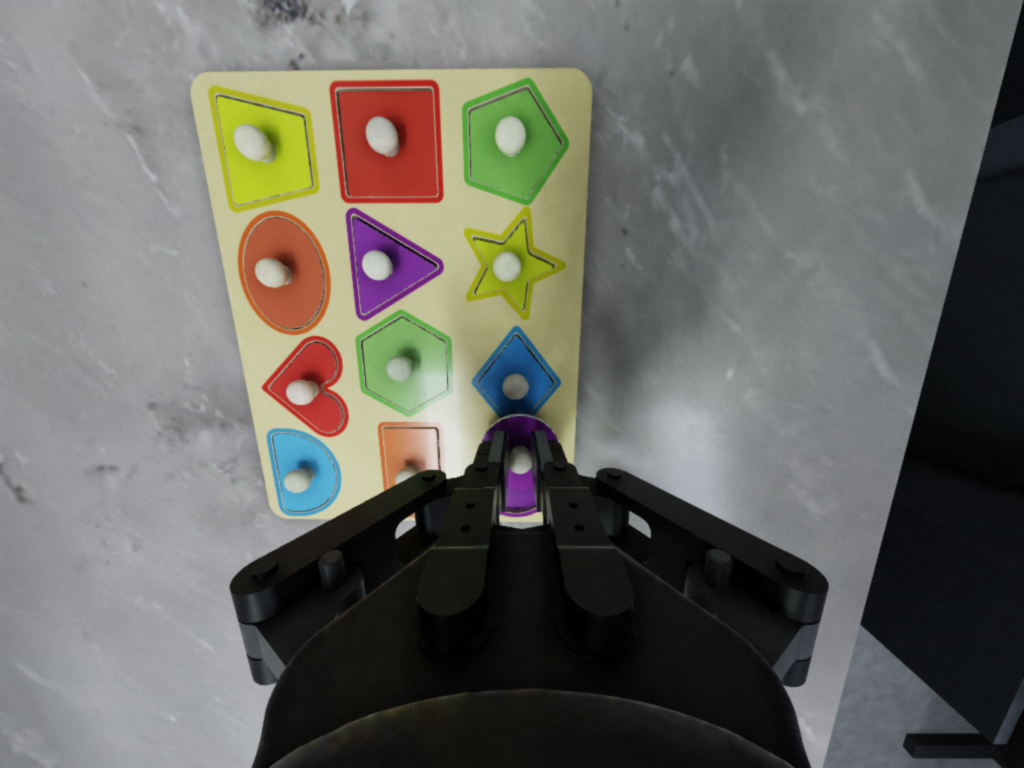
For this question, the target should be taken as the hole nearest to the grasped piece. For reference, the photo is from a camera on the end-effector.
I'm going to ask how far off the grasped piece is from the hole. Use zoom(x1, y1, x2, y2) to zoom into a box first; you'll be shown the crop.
zoom(380, 310, 660, 590)
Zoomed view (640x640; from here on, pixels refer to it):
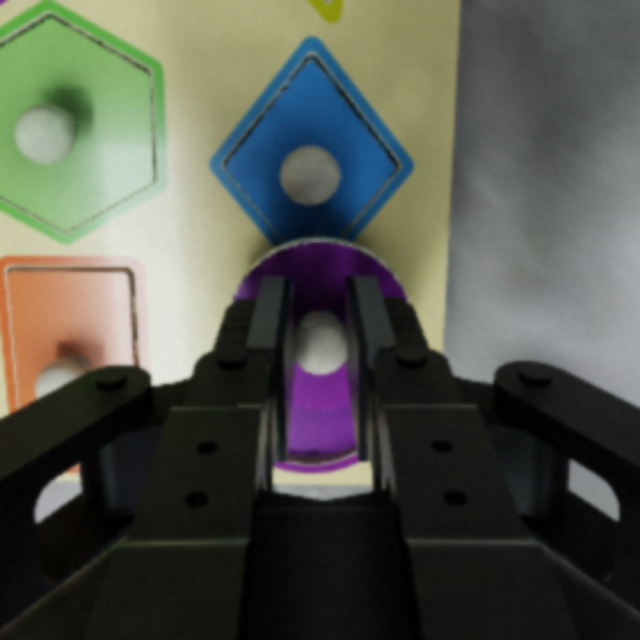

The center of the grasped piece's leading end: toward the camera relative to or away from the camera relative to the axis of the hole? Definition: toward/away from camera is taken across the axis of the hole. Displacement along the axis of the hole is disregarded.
Toward

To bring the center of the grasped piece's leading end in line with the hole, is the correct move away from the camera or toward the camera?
Away

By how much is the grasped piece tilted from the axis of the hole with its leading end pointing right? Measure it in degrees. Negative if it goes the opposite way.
1

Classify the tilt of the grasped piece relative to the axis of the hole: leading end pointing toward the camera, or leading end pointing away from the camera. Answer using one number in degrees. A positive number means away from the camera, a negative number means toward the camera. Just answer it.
-1
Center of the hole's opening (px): (310, 387)
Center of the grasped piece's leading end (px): (320, 321)
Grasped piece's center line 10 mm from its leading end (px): (320, 342)
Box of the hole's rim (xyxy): [225, 309, 396, 463]
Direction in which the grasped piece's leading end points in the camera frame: [0.03, -0.24, 0.97]
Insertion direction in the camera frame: [0.02, -0.22, 0.98]
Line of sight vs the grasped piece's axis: 26°
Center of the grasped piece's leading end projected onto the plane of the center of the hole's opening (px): (320, 309)
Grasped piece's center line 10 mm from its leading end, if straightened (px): (320, 341)
